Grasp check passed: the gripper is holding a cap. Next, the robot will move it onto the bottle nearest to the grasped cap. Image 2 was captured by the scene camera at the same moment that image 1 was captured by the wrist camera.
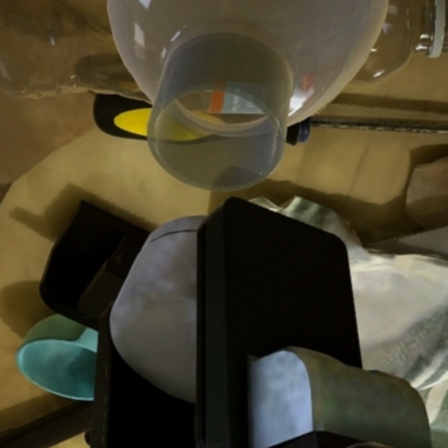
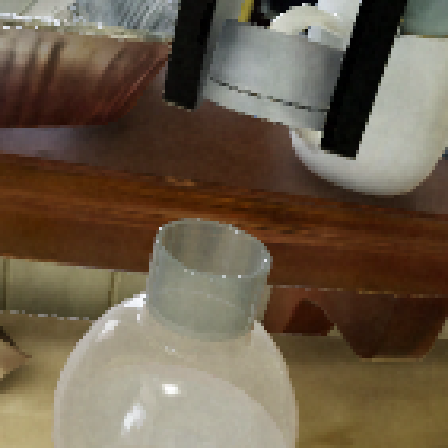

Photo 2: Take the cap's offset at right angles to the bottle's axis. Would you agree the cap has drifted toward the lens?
Yes
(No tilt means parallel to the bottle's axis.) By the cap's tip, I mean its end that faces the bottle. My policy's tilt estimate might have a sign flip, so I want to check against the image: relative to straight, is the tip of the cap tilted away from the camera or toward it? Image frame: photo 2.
The tip is tilted toward the camera.
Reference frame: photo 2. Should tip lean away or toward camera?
away
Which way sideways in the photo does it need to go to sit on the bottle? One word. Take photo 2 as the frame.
left
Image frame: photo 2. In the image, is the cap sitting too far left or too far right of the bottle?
Right
